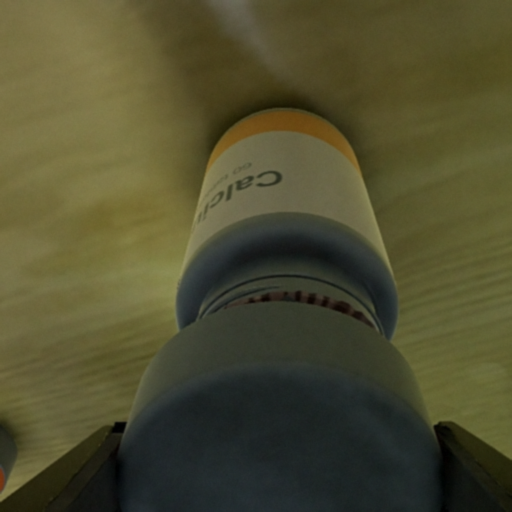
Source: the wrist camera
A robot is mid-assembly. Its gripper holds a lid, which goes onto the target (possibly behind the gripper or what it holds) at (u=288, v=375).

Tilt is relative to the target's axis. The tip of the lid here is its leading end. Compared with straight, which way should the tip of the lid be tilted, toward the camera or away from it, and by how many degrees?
Toward the camera, 7°

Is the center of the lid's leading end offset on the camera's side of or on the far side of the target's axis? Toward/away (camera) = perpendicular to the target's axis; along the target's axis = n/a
Camera's side
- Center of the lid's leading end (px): [278, 424]
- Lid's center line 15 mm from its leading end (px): [278, 493]
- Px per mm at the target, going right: 5.0
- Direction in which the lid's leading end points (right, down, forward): [0.03, -0.44, 0.90]
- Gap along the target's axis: 14 mm
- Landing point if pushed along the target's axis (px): [277, 368]
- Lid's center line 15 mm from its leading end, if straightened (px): [278, 500]
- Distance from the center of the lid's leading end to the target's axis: 3 mm
